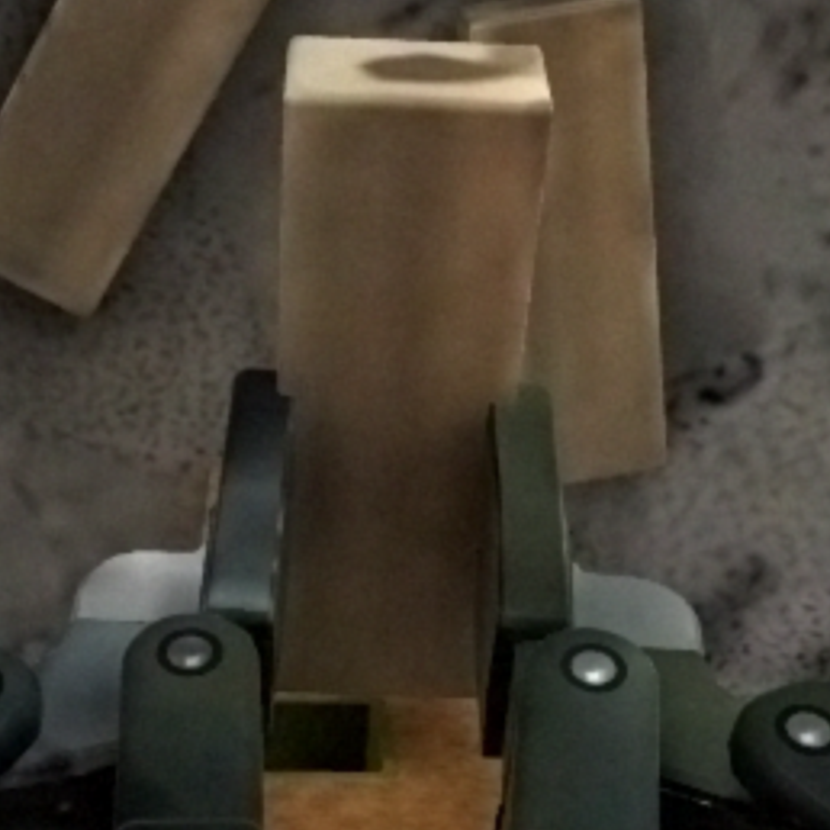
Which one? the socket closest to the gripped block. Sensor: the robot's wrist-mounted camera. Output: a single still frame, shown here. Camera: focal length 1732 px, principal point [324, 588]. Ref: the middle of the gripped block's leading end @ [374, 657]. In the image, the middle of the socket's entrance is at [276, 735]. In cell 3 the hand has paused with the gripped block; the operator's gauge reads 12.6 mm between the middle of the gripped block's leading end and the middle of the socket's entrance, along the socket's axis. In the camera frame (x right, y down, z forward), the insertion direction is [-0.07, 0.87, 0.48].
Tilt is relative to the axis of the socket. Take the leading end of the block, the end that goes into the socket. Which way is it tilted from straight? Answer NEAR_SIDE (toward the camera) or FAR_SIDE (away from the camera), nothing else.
FAR_SIDE
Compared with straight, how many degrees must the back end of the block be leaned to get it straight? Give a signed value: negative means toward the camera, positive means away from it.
+11°
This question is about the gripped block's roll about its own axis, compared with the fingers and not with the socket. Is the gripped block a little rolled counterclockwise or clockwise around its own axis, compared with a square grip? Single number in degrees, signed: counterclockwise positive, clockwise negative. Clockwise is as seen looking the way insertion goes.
1
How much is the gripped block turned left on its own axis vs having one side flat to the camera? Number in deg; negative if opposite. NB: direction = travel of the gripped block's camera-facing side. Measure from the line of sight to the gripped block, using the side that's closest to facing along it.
-3
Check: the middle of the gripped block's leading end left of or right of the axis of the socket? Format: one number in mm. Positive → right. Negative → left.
11.3
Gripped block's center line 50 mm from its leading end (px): [400, 302]
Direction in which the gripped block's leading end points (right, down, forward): [-0.04, 0.77, 0.64]
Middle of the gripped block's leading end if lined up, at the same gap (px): [281, 650]
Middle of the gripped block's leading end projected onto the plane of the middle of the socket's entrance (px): [366, 741]
